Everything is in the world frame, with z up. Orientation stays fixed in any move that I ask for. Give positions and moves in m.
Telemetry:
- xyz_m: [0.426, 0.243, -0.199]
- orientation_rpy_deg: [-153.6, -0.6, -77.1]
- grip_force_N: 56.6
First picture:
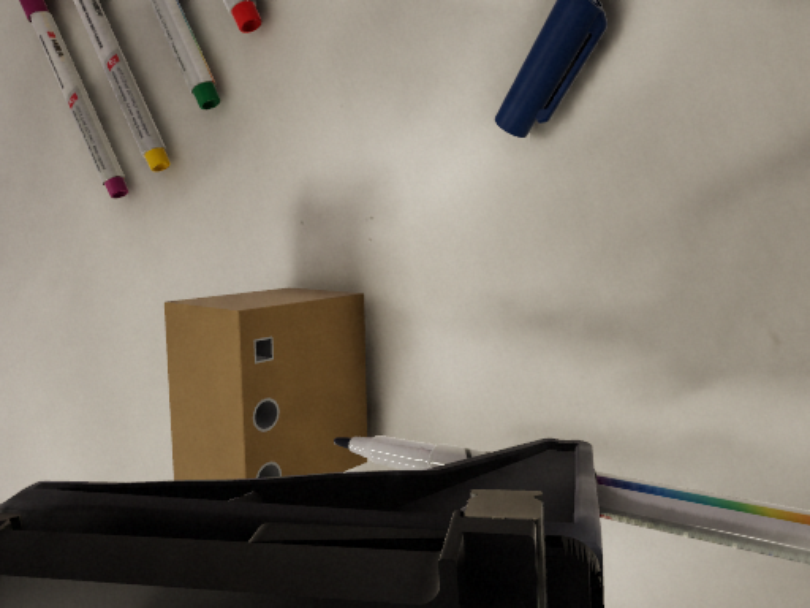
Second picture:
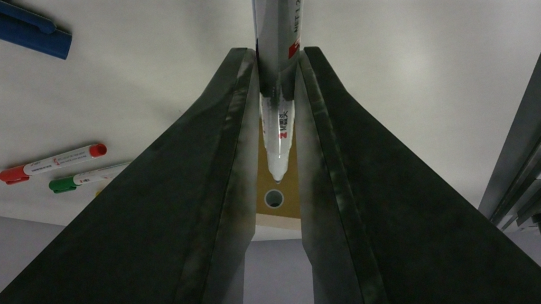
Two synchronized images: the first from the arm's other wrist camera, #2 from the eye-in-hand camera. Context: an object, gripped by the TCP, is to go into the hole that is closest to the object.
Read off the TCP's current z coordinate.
-0.199
